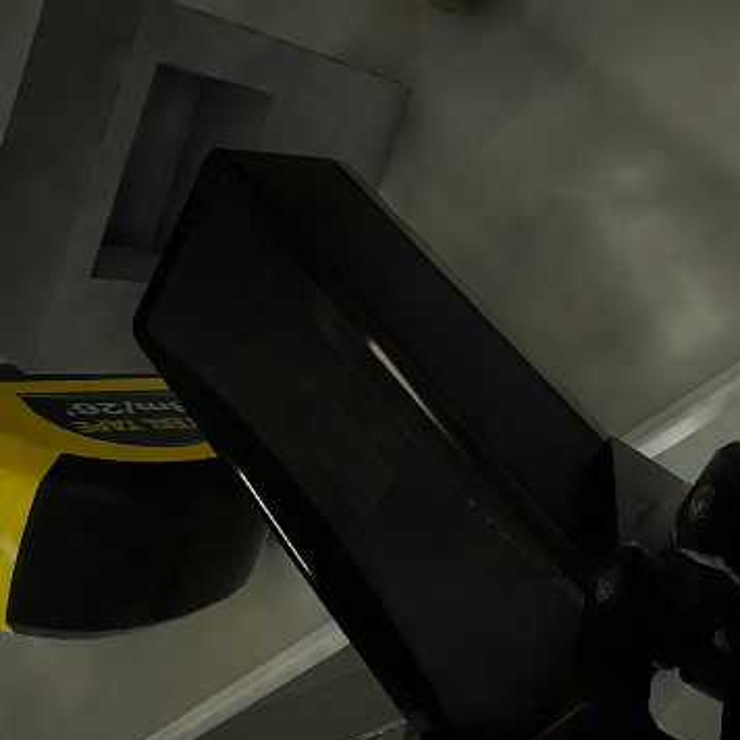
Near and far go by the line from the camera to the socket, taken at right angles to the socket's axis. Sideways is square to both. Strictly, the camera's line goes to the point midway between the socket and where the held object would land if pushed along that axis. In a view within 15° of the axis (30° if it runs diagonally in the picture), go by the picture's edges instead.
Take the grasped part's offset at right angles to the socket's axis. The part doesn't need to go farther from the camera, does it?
Yes, it does.
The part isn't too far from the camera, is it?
No, it isn't.
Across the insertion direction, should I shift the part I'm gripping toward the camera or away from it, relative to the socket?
I should shift it away from the camera.
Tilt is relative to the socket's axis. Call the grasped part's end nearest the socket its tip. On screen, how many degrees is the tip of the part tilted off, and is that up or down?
15.7°, up
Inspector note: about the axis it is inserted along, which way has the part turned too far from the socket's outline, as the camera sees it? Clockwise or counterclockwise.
counterclockwise
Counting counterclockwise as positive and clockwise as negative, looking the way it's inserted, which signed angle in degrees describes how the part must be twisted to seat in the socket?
-6.2°
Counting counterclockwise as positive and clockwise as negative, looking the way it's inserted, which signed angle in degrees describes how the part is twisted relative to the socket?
6.2°
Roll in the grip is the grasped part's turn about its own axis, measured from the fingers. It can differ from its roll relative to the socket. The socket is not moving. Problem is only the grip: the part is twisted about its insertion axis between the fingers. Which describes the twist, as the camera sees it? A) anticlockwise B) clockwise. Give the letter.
A
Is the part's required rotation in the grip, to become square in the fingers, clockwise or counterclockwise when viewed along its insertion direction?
Clockwise
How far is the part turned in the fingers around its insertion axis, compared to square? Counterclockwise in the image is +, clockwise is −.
7.6°
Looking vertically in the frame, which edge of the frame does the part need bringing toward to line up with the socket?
The top edge
